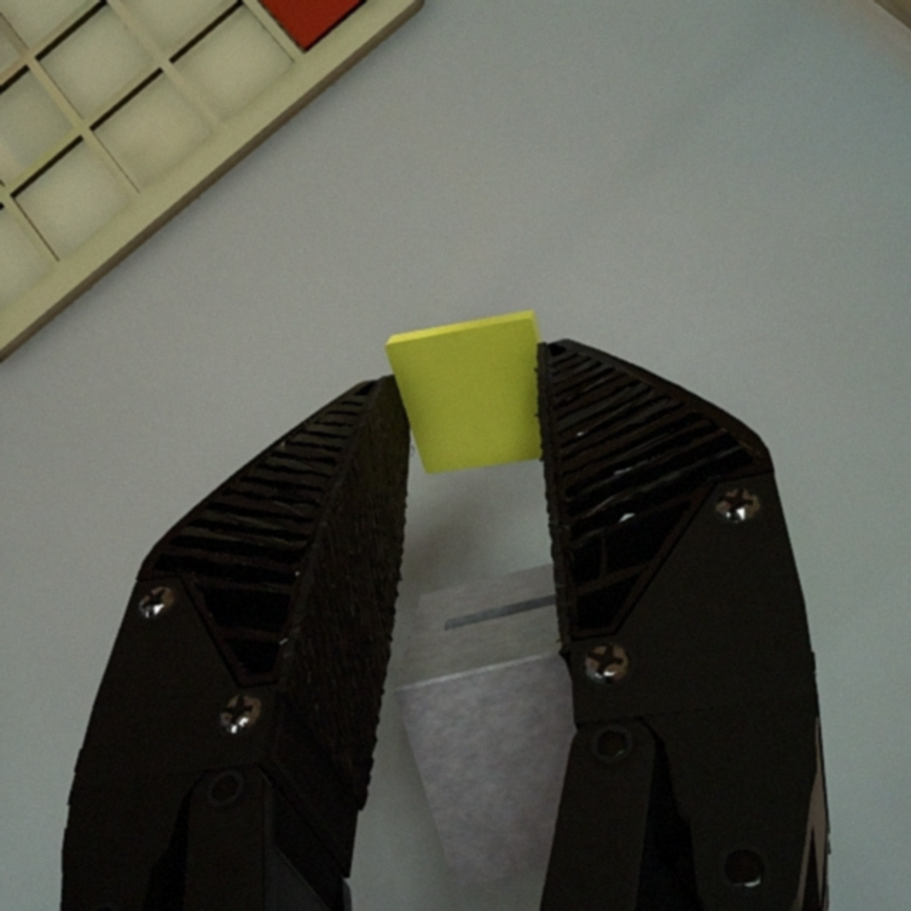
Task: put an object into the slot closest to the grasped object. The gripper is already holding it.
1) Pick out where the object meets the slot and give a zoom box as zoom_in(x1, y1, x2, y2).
zoom_in(310, 310, 820, 820)
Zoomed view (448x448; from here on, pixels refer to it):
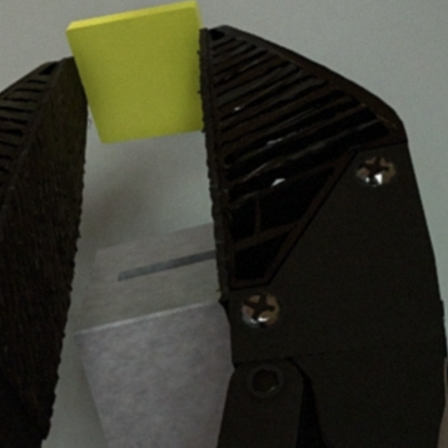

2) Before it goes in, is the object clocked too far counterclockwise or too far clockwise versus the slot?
clockwise

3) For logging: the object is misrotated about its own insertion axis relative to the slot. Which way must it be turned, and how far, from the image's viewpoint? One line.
counterclockwise 12 degrees

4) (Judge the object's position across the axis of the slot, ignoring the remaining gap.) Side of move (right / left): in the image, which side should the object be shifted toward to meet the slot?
Left

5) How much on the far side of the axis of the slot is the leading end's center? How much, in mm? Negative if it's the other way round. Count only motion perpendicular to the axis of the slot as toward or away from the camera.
3

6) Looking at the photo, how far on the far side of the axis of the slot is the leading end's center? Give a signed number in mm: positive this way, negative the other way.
3

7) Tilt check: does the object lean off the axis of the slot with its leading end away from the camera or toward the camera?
away

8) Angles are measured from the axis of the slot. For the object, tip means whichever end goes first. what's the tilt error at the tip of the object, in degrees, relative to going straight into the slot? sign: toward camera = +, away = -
-15°

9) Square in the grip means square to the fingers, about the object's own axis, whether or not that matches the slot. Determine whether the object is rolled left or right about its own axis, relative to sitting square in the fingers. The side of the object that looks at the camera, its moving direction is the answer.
left
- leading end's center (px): (162, 131)
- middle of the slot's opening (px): (181, 261)
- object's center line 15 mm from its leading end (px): (143, 64)
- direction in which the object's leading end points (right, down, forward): [0.26, 0.86, 0.44]
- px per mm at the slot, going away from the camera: 1.8
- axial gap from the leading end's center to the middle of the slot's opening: 26 mm
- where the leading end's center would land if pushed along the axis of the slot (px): (196, 253)
